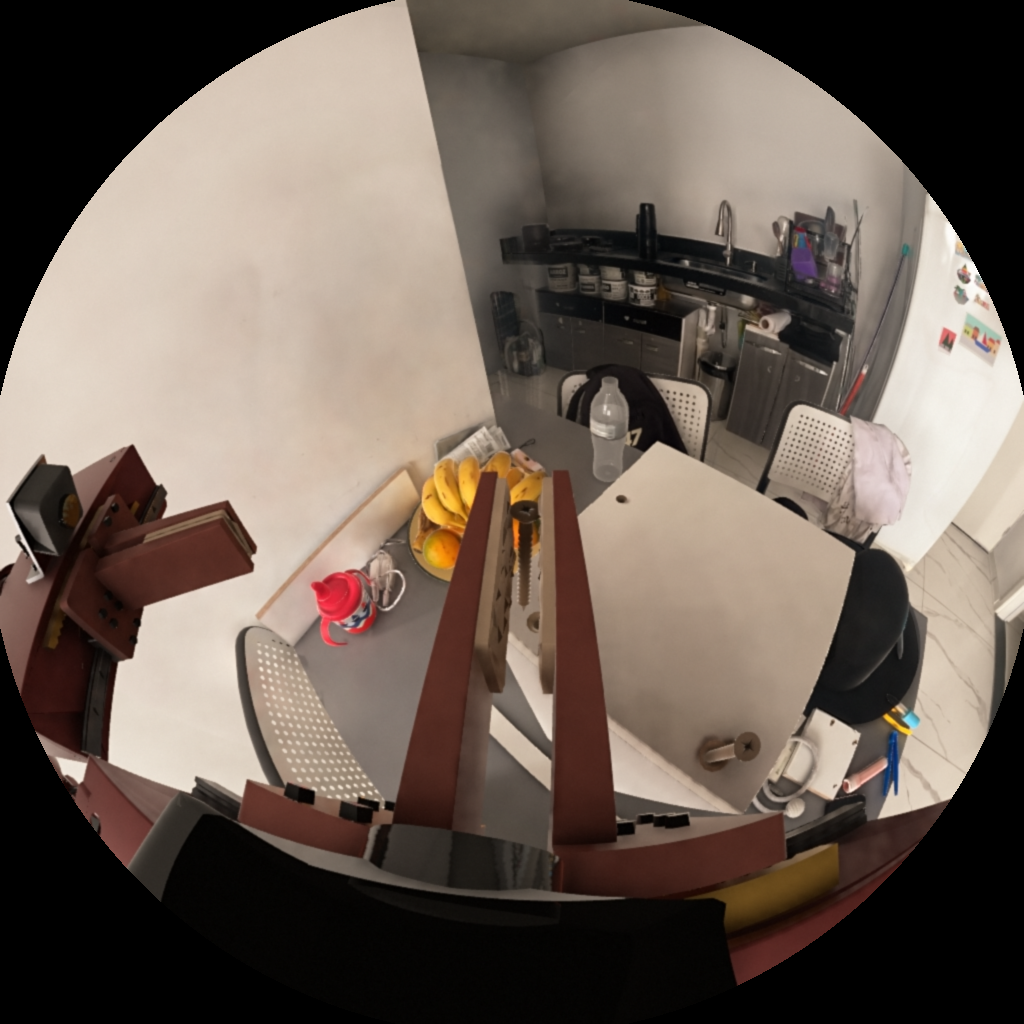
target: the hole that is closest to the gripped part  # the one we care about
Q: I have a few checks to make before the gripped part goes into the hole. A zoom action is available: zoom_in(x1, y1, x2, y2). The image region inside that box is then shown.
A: zoom_in(470, 520, 610, 660)
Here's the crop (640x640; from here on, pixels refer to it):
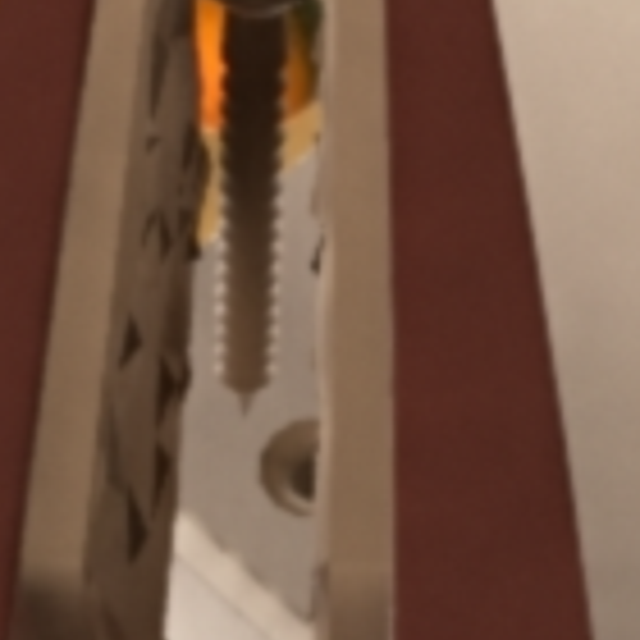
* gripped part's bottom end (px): (244, 417)
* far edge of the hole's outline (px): (302, 426)
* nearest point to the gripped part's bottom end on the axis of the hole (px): (295, 380)
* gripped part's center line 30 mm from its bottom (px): (254, 55)
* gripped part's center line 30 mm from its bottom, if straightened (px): (169, 138)
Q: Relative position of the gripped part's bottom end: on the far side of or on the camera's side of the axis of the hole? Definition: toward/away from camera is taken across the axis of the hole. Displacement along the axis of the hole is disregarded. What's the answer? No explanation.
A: camera's side
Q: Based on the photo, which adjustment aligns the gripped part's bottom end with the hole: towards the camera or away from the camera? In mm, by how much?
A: away, 1.7 mm
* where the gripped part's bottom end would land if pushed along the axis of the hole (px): (267, 500)
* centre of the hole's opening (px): (312, 466)
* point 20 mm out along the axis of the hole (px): (284, 328)
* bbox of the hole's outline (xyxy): [267, 425, 358, 508]
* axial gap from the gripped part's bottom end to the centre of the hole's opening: 13.2 mm
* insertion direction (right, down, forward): [0.15, 0.67, 0.73]
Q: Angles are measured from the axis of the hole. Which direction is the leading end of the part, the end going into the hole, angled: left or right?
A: left
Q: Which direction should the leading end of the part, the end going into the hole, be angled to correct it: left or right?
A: right
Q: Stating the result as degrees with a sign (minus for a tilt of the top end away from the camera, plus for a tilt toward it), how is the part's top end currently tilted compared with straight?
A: -8.5°
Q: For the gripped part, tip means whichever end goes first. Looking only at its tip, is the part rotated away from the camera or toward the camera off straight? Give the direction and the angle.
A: Toward the camera, 8.5°
